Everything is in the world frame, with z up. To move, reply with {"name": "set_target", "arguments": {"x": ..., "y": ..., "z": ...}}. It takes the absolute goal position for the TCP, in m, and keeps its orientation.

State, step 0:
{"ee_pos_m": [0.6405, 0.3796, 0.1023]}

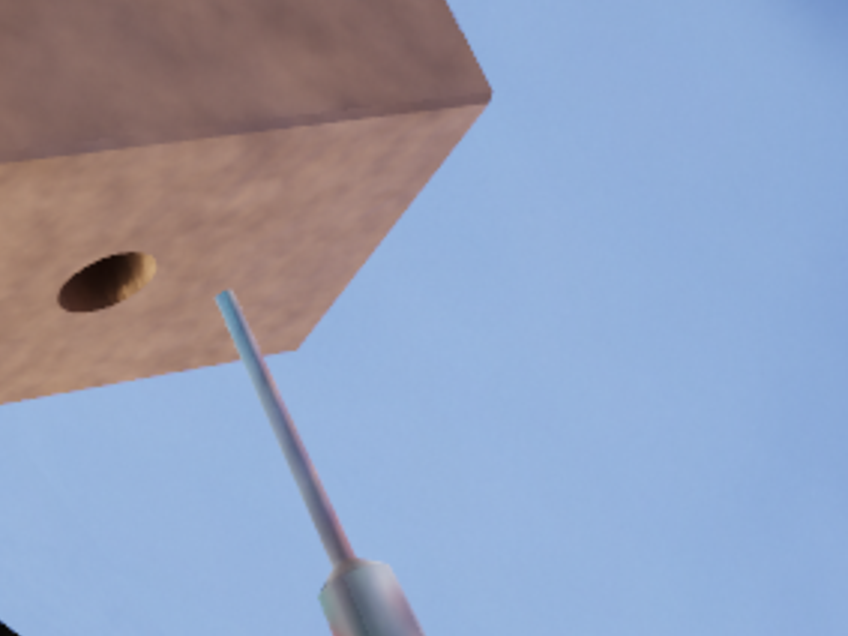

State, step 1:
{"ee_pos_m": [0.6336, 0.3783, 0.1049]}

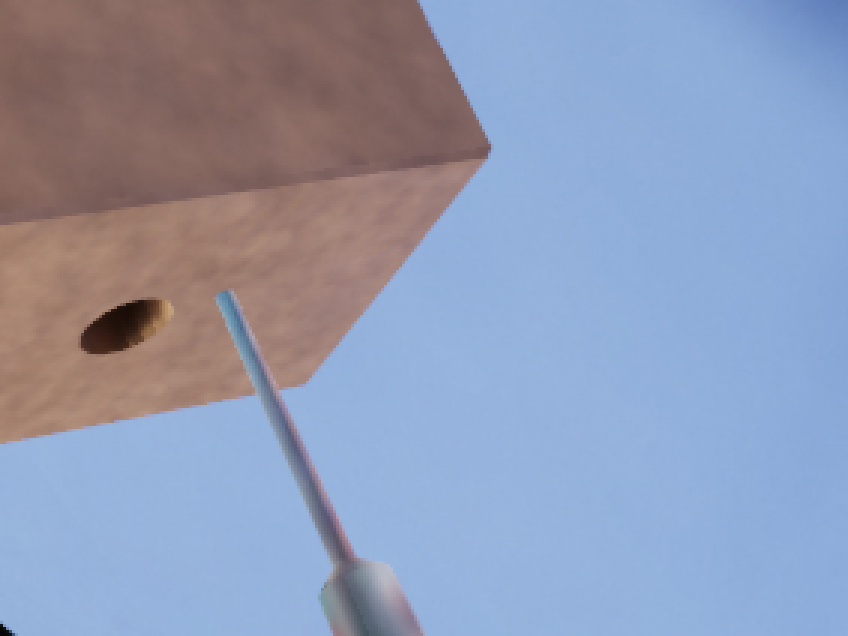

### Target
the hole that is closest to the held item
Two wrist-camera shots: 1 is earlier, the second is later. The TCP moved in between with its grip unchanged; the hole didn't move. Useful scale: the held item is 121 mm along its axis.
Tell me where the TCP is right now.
[0.6336, 0.3783, 0.1049]

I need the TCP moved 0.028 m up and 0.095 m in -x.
{"name": "set_target", "arguments": {"x": 0.5386, "y": 0.3783, "z": 0.1329}}
